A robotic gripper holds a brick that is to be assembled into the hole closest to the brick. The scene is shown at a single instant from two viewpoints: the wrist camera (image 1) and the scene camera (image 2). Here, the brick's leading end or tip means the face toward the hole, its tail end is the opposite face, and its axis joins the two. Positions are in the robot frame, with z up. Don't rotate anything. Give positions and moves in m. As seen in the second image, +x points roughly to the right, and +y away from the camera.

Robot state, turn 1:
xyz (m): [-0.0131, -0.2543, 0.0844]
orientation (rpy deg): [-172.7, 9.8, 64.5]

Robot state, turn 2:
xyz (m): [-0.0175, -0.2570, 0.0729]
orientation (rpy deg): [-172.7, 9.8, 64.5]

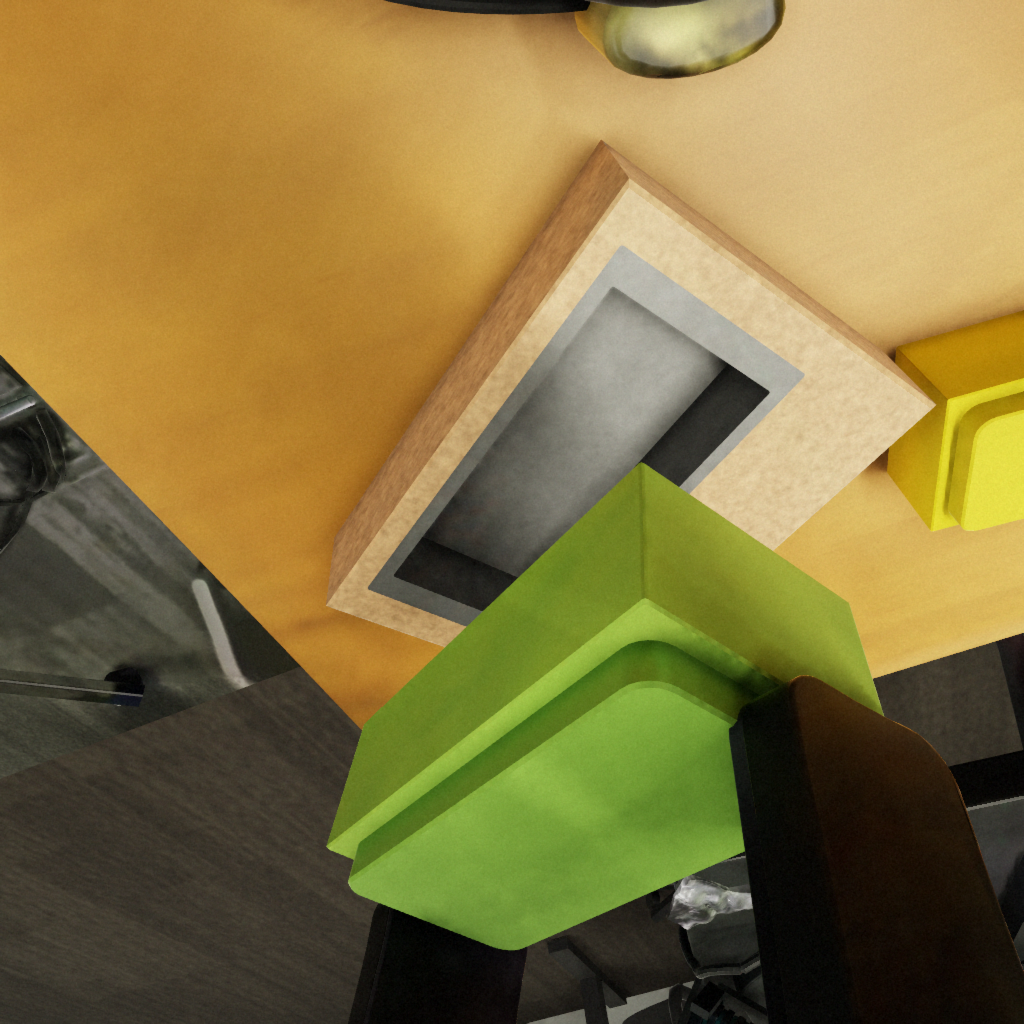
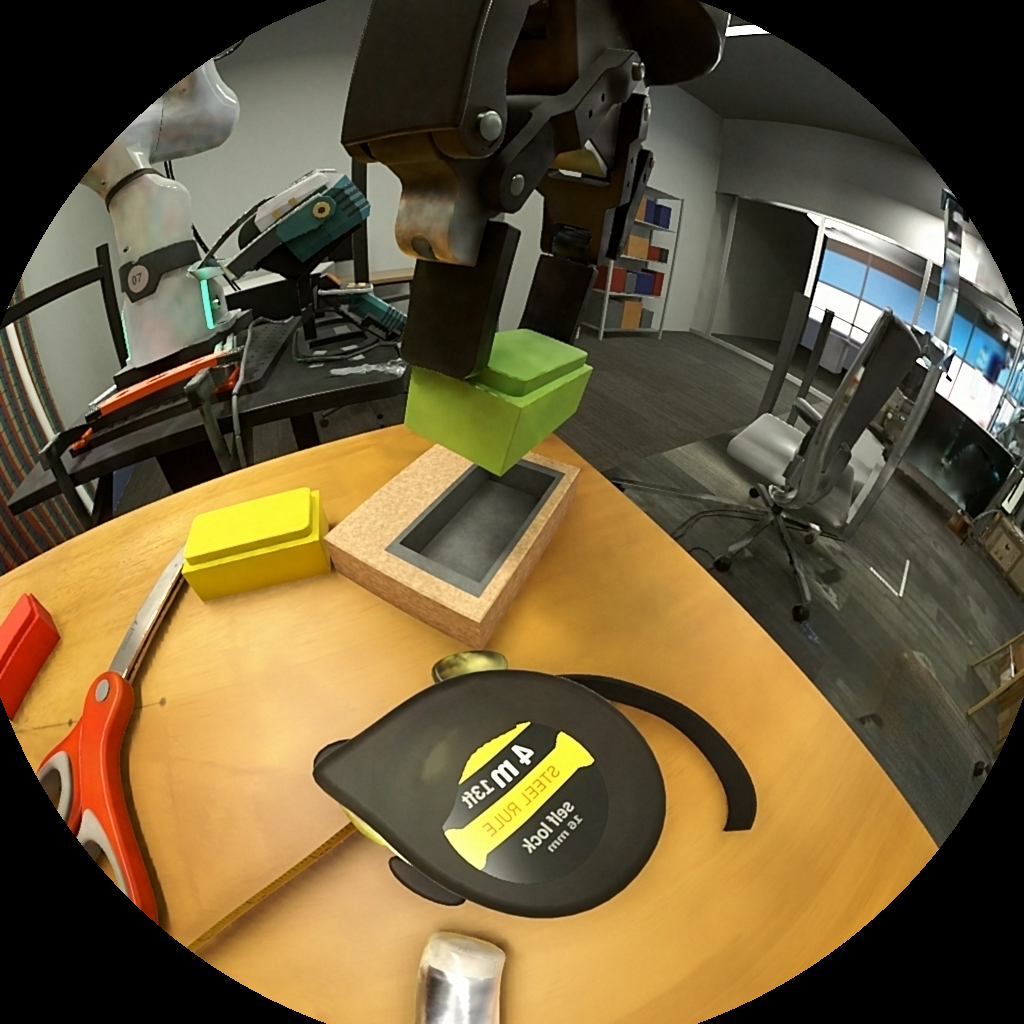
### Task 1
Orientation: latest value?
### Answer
[-172.7, 9.8, 64.5]
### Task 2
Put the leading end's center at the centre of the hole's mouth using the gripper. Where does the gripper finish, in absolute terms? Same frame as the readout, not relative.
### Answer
[-0.0230, -0.2575, 0.0339]
